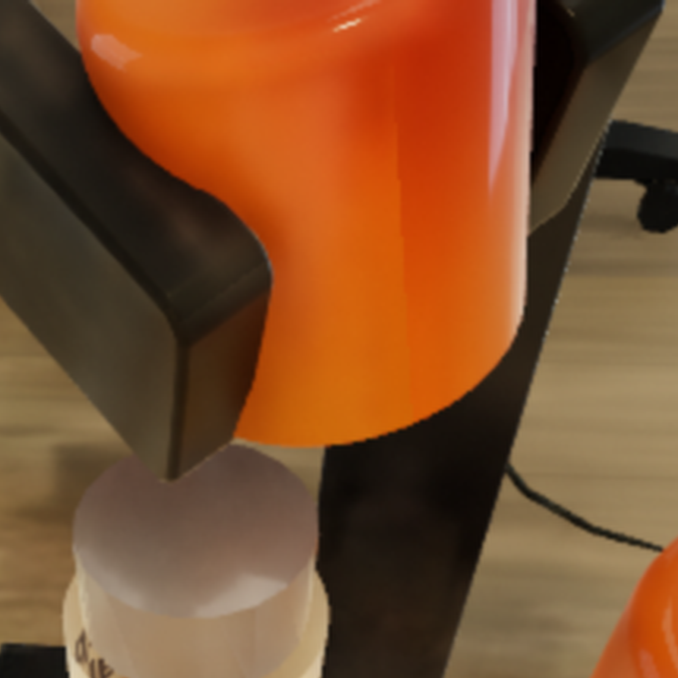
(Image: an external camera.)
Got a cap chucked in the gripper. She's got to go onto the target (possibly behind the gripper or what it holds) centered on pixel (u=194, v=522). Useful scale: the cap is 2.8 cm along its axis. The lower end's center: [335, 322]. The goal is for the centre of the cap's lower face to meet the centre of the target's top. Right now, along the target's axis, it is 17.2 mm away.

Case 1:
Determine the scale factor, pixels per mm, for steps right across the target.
11.6

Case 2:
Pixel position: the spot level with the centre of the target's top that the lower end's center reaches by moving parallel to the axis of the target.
[313, 490]

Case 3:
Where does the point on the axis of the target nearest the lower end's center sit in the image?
[196, 358]

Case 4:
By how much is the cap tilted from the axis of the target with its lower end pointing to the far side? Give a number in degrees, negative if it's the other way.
3

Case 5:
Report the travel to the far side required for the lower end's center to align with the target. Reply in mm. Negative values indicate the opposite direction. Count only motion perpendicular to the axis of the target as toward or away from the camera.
-4.5

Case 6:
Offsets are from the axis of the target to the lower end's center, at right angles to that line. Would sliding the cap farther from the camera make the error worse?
Yes

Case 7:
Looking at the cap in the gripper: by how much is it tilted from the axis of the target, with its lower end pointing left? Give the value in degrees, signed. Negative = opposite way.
-11

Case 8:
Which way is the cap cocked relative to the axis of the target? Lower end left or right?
Right

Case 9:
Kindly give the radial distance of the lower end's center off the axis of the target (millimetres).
11.0 mm
